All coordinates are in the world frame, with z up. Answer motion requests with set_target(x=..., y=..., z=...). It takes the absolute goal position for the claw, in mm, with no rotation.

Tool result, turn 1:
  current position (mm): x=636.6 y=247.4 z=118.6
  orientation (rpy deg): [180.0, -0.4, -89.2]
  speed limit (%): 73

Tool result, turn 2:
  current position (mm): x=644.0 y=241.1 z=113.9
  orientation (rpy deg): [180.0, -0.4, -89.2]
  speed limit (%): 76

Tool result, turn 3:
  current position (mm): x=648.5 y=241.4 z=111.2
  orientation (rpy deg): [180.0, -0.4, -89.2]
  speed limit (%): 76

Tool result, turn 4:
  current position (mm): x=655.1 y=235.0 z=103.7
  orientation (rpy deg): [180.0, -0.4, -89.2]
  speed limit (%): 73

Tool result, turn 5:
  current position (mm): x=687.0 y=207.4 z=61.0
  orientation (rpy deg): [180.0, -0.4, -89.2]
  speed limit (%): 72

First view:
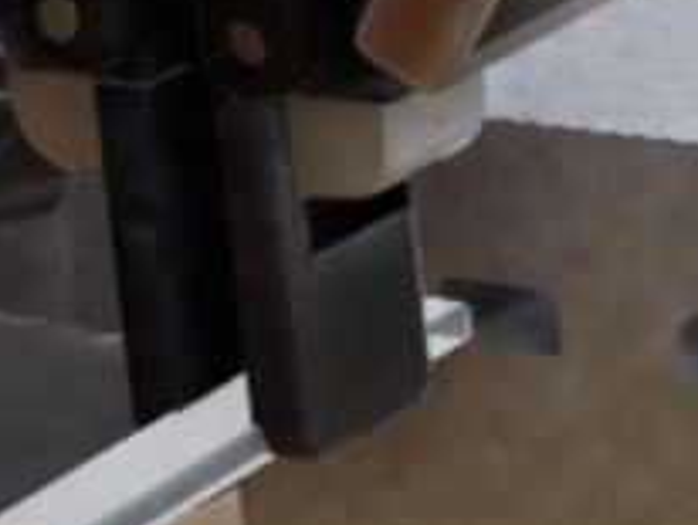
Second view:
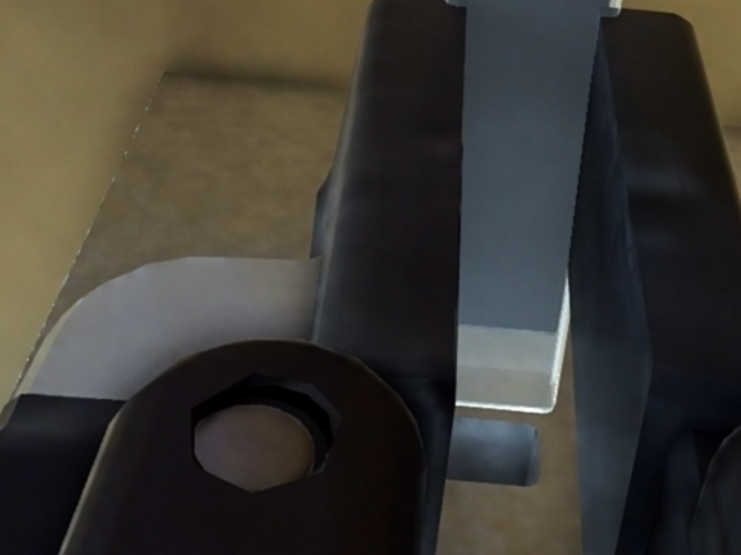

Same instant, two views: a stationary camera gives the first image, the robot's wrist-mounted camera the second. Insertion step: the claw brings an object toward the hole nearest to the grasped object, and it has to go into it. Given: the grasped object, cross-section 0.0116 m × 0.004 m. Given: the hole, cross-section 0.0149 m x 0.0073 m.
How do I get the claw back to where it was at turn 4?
set_target(x=655.1, y=235.0, z=103.7)
